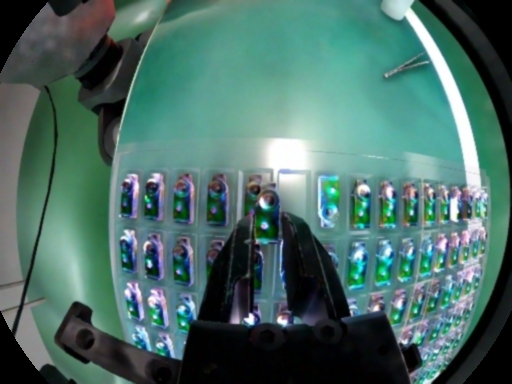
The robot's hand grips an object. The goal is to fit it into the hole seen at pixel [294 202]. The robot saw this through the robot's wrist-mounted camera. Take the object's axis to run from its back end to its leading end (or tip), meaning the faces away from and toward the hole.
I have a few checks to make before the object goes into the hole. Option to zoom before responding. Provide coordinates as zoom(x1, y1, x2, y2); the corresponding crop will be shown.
zoom(200, 130, 360, 290)
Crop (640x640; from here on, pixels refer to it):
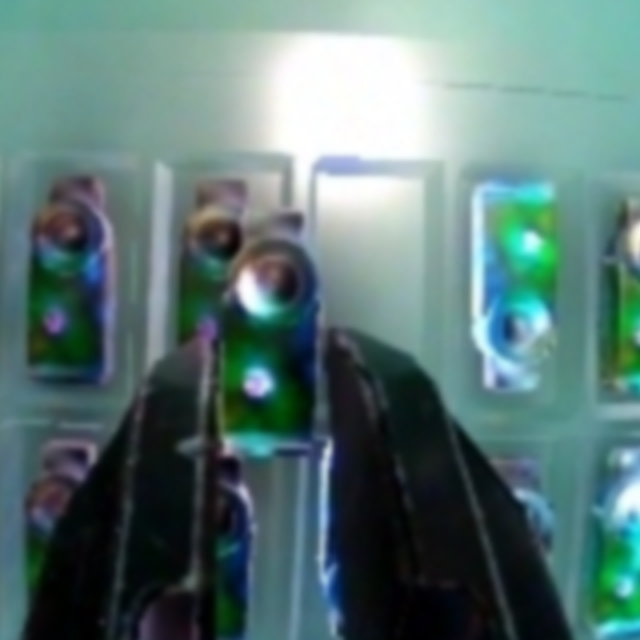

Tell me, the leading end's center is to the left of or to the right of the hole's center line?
left

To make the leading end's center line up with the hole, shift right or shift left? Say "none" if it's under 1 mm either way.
right

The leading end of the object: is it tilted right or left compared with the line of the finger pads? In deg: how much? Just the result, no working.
0°

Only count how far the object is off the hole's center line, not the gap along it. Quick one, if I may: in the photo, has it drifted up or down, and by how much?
Down, 5.7 mm

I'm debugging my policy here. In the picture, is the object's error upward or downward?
Downward
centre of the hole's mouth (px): x=376, y=288
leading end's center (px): x=268, y=327
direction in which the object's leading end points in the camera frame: [0.00, -0.01, 1.00]
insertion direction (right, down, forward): [0.04, 0.09, 0.99]

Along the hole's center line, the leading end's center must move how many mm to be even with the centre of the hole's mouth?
Can't tell exactly when looking along the axis: about 3 to 16 mm. A look from the side would settle it.
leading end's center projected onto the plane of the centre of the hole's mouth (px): x=267, y=326
